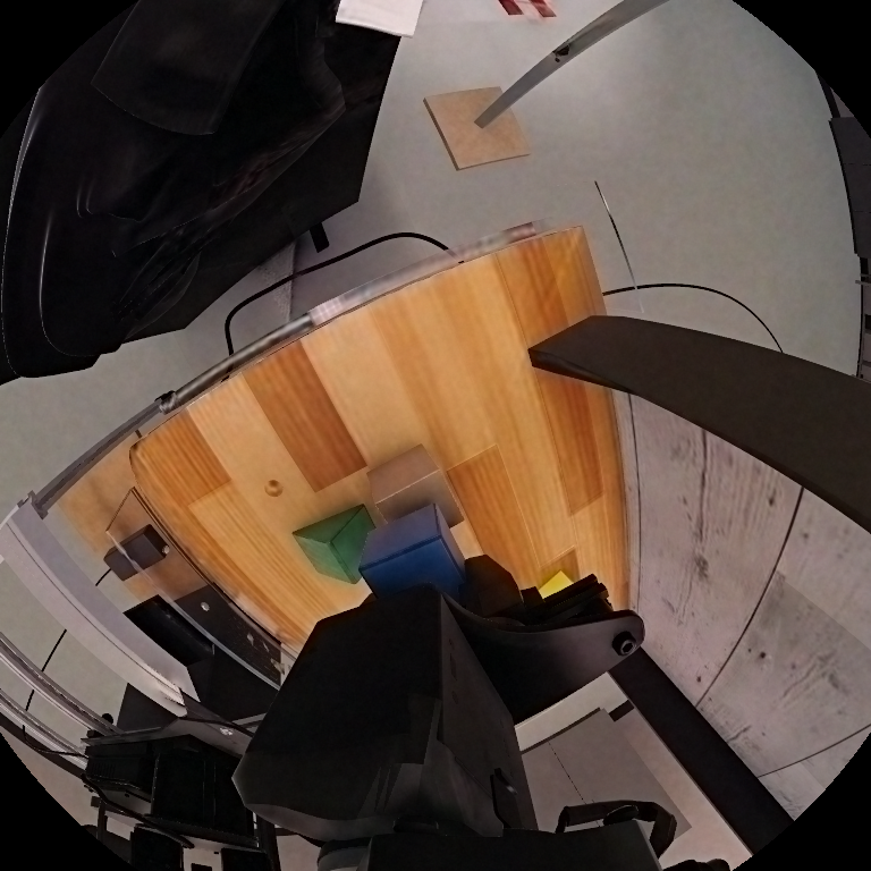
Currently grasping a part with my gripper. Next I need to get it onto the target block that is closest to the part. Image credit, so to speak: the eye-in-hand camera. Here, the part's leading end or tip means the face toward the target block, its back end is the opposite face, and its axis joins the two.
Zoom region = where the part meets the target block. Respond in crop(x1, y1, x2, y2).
crop(290, 370, 580, 660)
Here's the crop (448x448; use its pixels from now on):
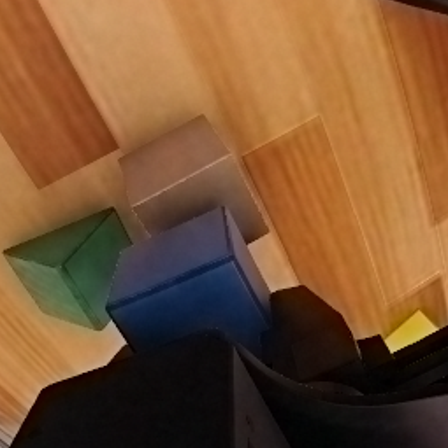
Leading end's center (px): [224, 321]
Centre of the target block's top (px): [204, 221]
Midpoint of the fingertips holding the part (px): [233, 348]
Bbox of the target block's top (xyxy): [128, 151, 273, 283]
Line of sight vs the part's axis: 32.6°
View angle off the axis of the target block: 35.9°
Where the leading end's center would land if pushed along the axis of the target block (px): [206, 279]
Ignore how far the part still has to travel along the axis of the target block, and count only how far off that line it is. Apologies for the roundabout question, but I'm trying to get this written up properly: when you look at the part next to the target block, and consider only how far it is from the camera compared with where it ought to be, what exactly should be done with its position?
Move it closer to the camera
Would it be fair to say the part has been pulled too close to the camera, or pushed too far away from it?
pushed
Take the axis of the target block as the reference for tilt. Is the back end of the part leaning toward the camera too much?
Yes
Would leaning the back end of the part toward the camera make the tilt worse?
Yes
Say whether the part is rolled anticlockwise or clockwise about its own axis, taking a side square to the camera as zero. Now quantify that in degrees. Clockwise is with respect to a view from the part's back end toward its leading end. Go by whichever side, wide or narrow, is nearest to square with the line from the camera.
20.3° anticlockwise
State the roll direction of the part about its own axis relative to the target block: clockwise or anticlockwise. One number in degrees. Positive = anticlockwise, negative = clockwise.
-0.7
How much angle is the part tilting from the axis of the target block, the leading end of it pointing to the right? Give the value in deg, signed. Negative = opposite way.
9.0
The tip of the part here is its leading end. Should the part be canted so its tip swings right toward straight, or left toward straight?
Left
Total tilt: 17.3°
